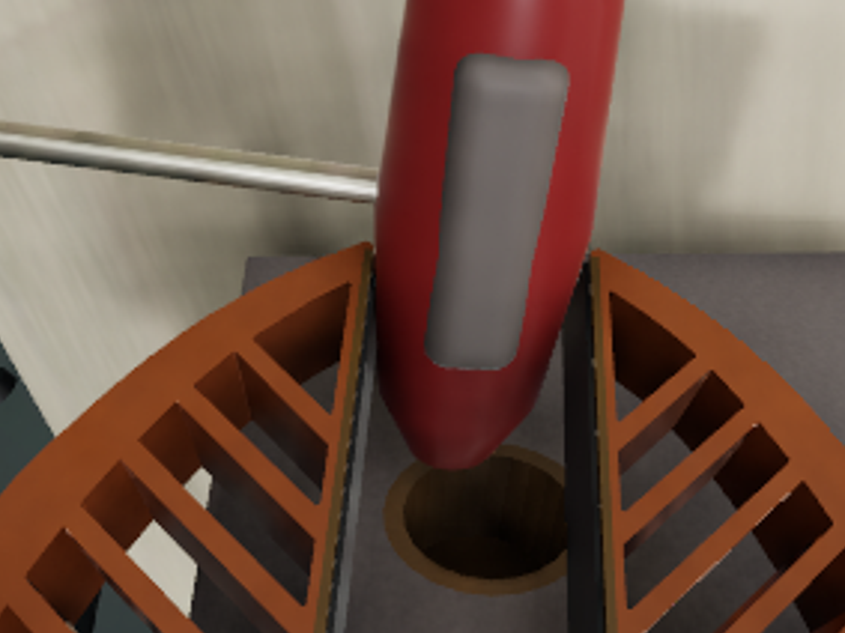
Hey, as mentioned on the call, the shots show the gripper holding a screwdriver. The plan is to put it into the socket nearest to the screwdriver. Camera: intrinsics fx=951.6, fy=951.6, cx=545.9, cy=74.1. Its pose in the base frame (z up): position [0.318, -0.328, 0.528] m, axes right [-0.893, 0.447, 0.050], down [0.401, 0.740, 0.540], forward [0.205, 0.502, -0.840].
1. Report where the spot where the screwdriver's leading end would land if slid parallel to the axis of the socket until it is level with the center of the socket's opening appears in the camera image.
[443, 497]
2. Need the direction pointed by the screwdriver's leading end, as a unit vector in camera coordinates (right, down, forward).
[-0.15, 0.83, 0.53]
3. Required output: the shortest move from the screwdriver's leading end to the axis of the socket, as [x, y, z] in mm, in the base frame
[-5.6, 3.8, 2.2]
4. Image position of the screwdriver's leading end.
[450, 445]
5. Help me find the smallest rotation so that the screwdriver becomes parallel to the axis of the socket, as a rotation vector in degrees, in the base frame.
[0, 0, 1]
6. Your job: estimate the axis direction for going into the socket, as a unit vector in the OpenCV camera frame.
[-0.13, 0.84, 0.53]
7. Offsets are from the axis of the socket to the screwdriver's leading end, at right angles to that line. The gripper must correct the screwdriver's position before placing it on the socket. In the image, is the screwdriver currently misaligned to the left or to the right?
To the left
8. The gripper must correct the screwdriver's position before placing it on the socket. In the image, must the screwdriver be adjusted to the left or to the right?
To the right
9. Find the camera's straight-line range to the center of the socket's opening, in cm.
14.9 cm
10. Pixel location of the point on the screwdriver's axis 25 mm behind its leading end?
[469, 318]
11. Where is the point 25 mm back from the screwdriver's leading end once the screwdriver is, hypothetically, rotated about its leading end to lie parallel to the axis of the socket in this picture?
[465, 316]
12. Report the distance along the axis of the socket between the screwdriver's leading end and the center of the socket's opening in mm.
12 mm
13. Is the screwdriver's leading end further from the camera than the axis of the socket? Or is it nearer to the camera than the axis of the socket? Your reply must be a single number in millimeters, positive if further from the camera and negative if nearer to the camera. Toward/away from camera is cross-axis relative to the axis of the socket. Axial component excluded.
1
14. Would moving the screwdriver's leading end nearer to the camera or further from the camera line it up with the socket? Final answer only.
nearer
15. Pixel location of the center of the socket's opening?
[490, 513]
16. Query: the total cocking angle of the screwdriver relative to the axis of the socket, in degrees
1°
